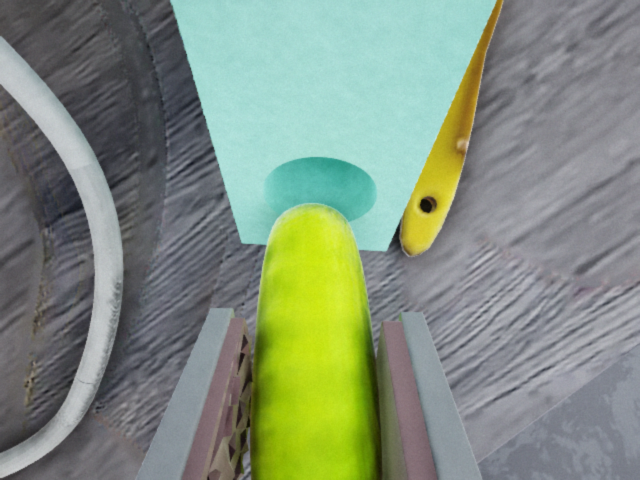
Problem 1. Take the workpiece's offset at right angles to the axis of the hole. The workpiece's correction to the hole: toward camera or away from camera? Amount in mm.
Toward camera, 5.9 mm.

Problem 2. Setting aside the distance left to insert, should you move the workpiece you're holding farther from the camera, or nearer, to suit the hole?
Nearer

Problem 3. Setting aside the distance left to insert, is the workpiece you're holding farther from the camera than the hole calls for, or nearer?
Farther

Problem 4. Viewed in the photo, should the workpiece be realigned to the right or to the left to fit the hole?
Right

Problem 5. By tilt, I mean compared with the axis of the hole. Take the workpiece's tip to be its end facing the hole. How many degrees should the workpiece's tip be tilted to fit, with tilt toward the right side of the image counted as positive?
4°

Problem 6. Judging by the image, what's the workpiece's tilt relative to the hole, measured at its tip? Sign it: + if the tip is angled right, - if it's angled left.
-4°
